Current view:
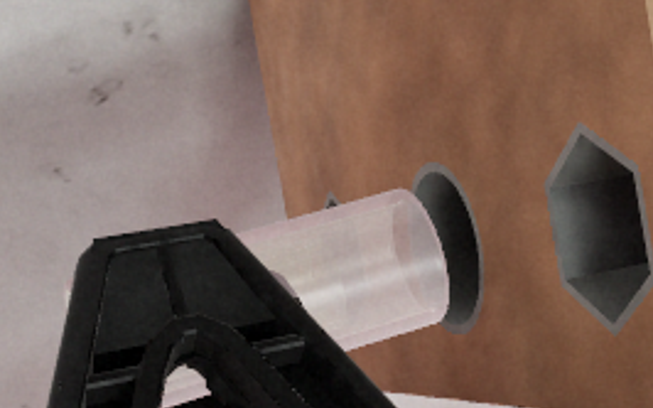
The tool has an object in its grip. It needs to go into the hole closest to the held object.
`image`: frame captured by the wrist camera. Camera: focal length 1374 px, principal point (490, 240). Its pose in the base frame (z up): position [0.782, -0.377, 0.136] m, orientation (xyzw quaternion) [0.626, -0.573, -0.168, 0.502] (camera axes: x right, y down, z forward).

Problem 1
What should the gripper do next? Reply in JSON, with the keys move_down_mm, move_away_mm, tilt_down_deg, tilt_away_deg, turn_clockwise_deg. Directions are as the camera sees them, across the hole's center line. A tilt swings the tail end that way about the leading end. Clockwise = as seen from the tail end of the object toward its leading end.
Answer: {"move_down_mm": -0.2, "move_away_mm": -0.3, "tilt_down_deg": -6, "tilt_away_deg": -2, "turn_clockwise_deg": 0}
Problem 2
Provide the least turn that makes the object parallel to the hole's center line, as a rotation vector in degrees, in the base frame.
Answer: [-4, 0, -4]
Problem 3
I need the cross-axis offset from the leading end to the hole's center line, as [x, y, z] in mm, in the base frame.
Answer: [0.4, 0.0, 0.0]
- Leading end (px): (417, 255)
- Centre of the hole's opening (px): (444, 248)
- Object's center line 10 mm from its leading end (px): (333, 280)
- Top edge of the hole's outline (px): (430, 172)
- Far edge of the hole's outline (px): (414, 254)
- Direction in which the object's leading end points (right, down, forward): [0.88, -0.26, 0.41]
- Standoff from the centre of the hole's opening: 3.1 mm
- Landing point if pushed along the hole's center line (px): (443, 251)
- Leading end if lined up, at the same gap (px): (418, 253)
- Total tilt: 6°
